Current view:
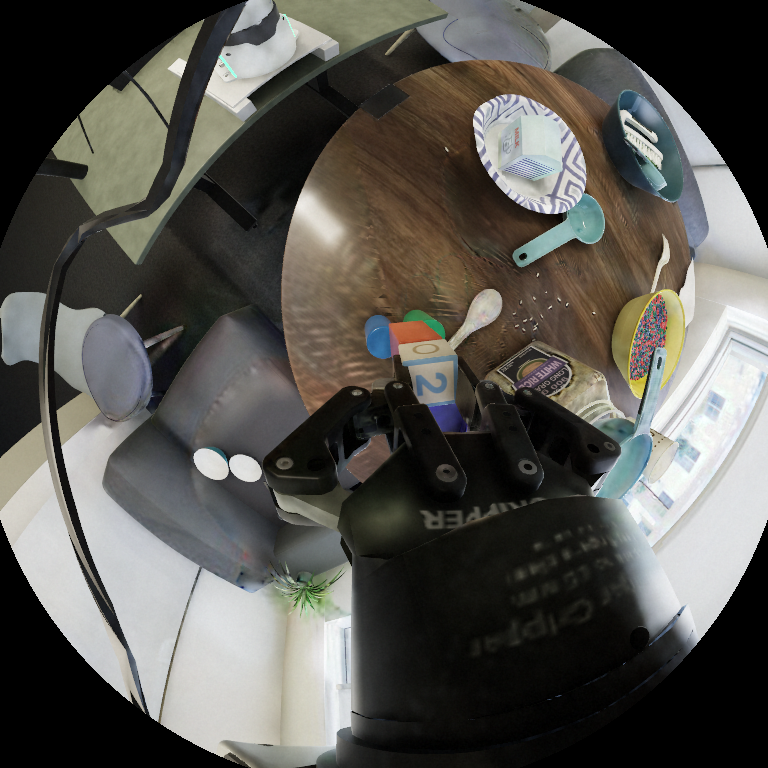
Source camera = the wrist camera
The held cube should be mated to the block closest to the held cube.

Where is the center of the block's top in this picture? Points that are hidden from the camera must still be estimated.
[422, 360]
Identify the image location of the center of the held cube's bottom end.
[423, 363]
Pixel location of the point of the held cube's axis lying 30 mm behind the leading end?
[432, 383]
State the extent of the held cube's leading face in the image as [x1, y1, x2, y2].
[398, 338, 447, 387]
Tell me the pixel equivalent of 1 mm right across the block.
1.5
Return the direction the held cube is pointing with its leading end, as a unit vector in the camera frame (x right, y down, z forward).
[-0.02, -0.43, 0.90]
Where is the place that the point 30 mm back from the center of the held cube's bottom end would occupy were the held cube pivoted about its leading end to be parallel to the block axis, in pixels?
[436, 381]
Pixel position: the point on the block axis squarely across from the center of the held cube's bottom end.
[423, 363]
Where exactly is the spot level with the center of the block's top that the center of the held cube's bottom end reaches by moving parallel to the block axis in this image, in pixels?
[422, 360]
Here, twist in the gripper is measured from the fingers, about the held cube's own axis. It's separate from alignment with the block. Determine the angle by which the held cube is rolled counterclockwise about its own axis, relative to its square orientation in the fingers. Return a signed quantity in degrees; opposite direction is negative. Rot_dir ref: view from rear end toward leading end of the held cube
+9
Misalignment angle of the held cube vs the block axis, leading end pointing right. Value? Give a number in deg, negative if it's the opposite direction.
+4
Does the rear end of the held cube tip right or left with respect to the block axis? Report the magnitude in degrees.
Left, 4 deg
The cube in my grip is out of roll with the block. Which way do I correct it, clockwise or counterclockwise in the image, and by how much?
Clockwise, by 3°.
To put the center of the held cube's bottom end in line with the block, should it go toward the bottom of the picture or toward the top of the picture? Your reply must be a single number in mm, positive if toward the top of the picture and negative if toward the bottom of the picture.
0
